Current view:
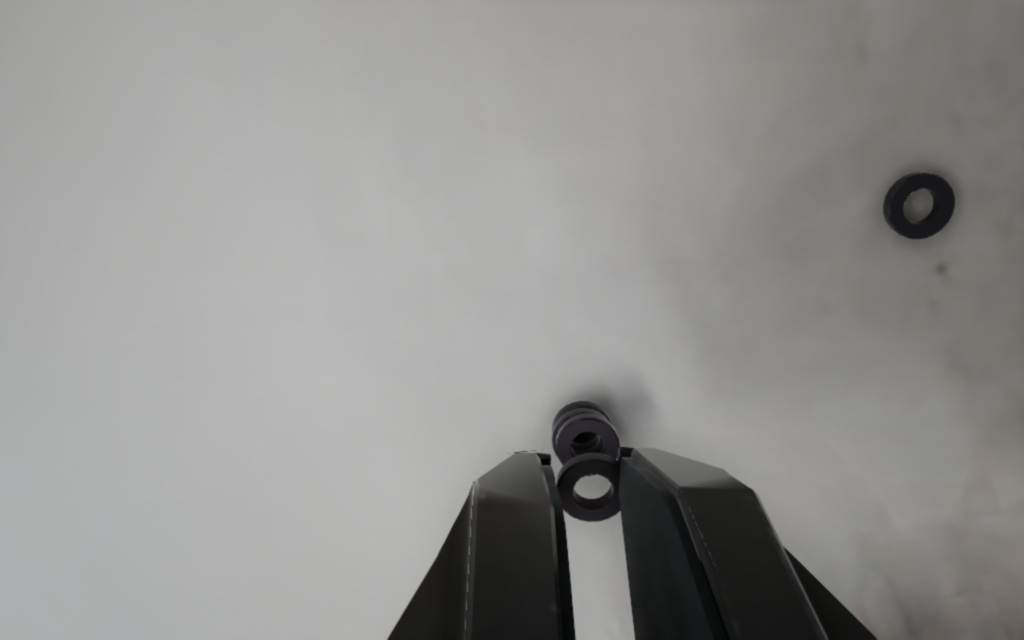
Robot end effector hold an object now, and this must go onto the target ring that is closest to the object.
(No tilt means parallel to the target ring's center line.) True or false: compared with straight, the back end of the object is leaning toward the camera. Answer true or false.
false
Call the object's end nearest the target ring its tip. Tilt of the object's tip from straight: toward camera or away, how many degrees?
Toward, 5°
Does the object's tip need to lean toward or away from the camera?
It needs to lean away from the camera.
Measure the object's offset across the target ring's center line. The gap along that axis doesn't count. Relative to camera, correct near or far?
Far
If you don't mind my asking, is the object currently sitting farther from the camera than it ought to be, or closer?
closer
